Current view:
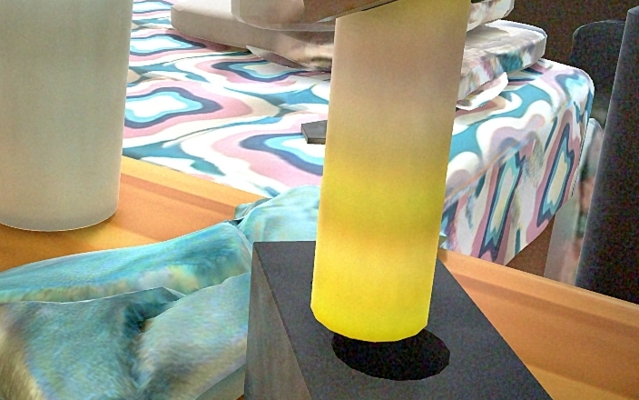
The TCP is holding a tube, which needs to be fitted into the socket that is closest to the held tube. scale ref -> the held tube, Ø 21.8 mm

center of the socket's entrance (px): (390, 348)
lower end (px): (369, 312)
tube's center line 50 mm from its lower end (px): (398, 50)
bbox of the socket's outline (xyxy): [332, 319, 449, 380]
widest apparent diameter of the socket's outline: 119 px
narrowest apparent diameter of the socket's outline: 59 px
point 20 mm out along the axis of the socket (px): (402, 253)
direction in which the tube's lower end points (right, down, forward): [-0.07, 0.93, 0.37]
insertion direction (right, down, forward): [-0.07, 0.94, 0.34]
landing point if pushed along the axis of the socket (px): (365, 348)
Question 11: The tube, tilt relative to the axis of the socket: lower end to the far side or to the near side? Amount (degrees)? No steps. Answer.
far side, 1.8 degrees
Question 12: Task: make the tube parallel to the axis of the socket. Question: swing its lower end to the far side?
no
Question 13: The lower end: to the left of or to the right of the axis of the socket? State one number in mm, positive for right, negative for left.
-4.8
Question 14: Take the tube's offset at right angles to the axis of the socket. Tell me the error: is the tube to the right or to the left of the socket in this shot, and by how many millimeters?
To the left, 4.8 millimeters
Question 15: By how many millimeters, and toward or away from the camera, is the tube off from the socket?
1.5 mm toward the camera.
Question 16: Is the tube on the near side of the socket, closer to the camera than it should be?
Yes
